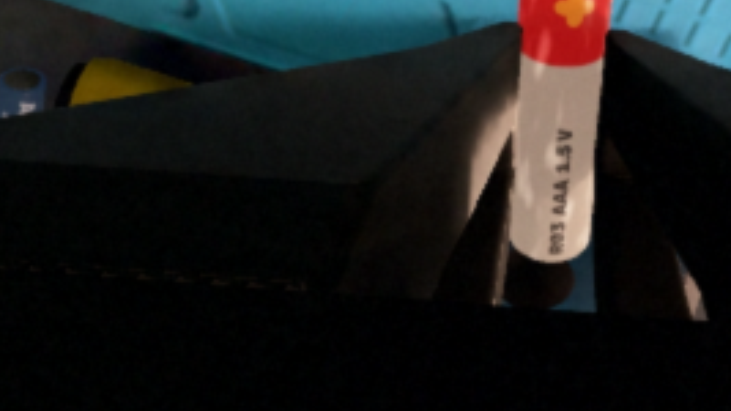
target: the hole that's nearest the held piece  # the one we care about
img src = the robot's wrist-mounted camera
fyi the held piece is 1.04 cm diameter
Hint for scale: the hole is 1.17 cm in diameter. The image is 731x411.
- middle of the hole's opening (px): (532, 277)
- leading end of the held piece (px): (548, 235)
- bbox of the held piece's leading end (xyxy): [508, 208, 589, 265]
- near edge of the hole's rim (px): (530, 310)
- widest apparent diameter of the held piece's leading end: 81 px
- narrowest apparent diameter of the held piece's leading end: 56 px
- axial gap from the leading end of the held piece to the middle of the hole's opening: 11.8 mm
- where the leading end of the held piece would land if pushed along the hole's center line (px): (544, 304)
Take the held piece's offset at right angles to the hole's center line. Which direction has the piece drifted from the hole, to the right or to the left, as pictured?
It has drifted to the right.
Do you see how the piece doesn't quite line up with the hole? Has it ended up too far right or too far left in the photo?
It's ended up too far right.
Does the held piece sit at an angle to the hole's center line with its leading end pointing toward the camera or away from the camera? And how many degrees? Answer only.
0°
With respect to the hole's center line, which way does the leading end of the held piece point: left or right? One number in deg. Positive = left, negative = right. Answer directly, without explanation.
0
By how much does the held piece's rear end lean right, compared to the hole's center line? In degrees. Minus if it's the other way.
0
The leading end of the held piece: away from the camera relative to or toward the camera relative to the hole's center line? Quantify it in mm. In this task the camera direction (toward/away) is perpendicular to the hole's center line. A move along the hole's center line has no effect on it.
toward, 4.7 mm
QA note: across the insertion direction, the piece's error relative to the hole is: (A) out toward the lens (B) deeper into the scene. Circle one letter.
A
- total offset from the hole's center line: 5.0 mm
